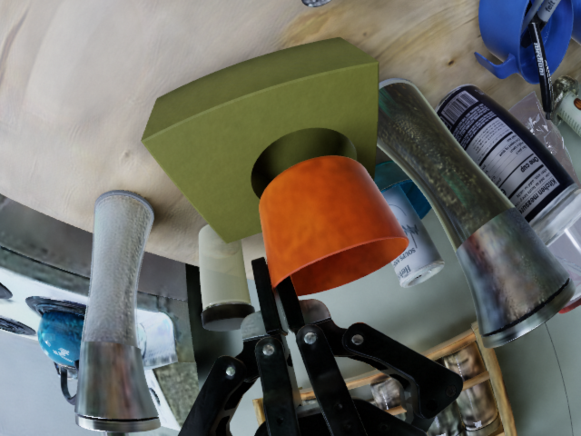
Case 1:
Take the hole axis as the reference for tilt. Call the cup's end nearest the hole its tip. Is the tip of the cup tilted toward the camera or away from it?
toward
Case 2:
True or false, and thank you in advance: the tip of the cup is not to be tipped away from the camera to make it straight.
False
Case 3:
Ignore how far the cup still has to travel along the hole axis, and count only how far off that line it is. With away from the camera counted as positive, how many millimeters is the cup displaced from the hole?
-3.6 mm
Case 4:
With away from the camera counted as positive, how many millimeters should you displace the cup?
3.6 mm
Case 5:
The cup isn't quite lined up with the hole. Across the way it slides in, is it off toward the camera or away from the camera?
toward
